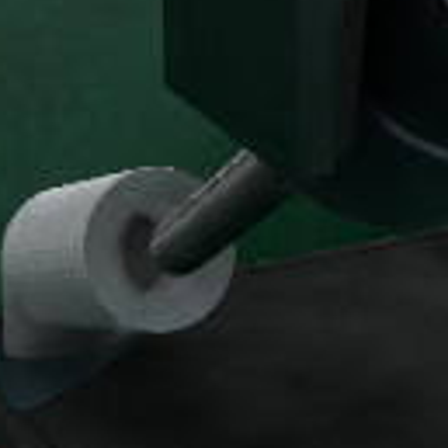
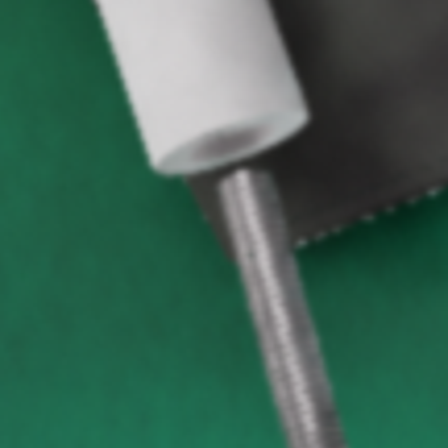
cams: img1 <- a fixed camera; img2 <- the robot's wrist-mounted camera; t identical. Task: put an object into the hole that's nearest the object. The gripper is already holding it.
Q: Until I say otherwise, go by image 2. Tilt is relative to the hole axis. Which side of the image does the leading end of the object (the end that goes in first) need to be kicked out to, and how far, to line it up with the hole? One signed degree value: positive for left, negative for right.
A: 5°
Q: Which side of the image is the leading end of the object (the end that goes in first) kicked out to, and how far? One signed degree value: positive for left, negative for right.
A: -5°
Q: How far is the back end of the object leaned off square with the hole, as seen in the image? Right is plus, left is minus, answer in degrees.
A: -5°
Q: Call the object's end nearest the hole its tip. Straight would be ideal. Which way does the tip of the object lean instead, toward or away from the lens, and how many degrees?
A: Away from the lens, 14°
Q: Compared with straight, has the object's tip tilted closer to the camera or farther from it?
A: Farther from the camera.
